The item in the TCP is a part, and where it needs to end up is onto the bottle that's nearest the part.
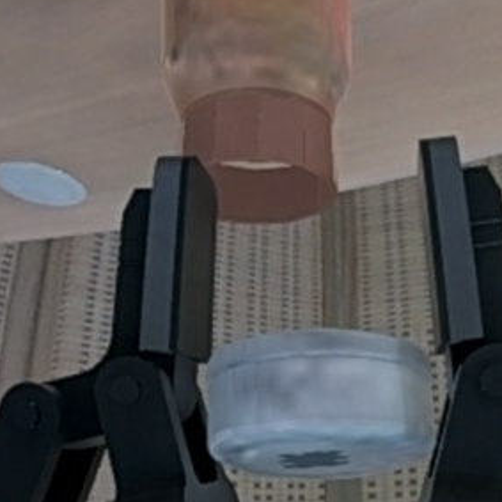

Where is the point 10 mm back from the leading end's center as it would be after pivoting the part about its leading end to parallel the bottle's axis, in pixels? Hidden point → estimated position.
(319, 423)
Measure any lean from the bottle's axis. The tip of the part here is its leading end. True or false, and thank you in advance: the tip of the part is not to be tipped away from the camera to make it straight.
True
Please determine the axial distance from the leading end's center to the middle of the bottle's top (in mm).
38.1
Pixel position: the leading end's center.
(318, 371)
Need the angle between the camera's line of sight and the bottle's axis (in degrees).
66
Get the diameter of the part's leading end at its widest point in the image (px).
224
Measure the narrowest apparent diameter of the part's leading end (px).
76
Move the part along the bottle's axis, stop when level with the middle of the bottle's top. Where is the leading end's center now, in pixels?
(316, 190)
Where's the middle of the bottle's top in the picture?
(255, 195)
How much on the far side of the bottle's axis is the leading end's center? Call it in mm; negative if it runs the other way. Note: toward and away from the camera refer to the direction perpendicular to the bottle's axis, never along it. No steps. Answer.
-2.6
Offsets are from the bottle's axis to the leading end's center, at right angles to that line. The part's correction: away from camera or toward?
Away from the camera.
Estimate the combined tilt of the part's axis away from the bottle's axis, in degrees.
11
